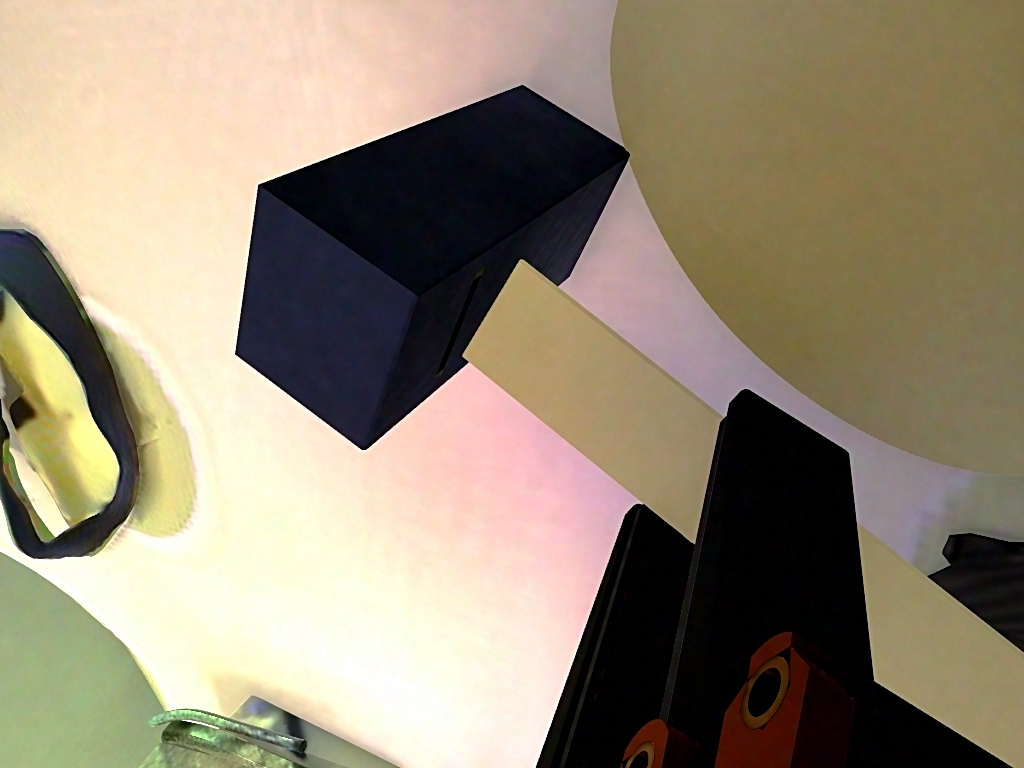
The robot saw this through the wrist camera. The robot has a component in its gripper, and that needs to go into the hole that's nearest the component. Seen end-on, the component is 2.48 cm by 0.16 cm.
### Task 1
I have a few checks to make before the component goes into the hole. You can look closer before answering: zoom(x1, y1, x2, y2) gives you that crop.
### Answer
zoom(360, 30, 820, 490)
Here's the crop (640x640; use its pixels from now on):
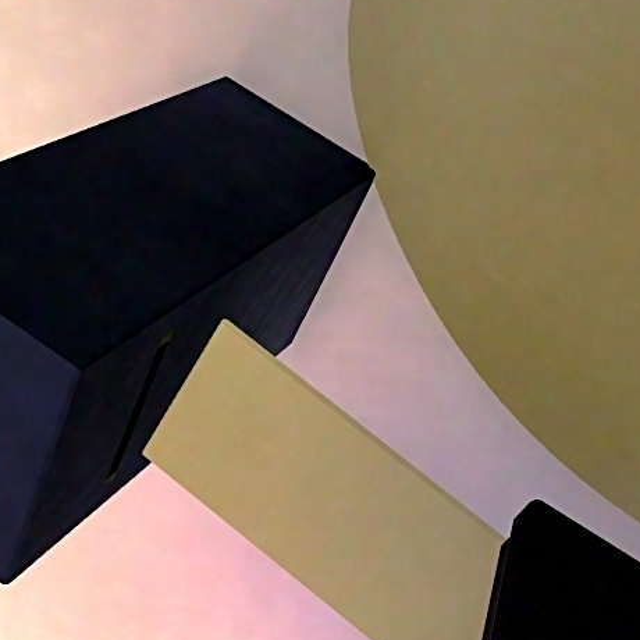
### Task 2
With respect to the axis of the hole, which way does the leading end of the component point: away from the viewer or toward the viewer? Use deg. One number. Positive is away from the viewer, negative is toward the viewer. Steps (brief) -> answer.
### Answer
If it were straight, the component would be seen about 76° from end-on
It's seen about 79° from end-on
Its tail end leans 79 - 76 = 3° away from the viewer, so its leading end points toward the viewer
Answer: -3
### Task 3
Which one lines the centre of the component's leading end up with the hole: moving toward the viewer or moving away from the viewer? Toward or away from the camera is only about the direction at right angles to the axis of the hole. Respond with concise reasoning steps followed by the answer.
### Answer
Leading end at [181, 388], hole at [136, 413]
Gap along the axis ≈ 5.3 mm
Pushed straight in, it lands at [150, 367]
Its miss has a component of 13.8 px toward the viewer
Scale that way ≈ 1.97 px/mm
Offset = 13.8 / 1.97 = 7.0 mm
Answer: away
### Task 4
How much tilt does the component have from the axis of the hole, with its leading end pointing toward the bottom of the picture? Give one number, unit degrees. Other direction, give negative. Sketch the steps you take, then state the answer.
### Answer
Leading end at [181, 388]
30 mm back along its center line: [354, 527]
If it were straight, that would be at [363, 514]
The difference has a component of 15.7 px toward the bottom of the picture
At about 7.56 px/mm, that's 15.7 / 7.56 = 2.1 mm
Its tail end leans asin(2.1 / 30) = 4° that way, so its leading end points toward the top of the picture
Answer: -4
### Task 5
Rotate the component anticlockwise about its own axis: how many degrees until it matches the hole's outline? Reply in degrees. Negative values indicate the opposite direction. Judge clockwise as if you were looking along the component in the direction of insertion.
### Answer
6
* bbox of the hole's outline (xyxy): [106, 339, 169, 479]
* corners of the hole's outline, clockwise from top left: [158, 347], [169, 339], [116, 470], [106, 479]
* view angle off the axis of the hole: 74°
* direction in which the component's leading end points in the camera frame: [-0.77, -0.63, 0.11]
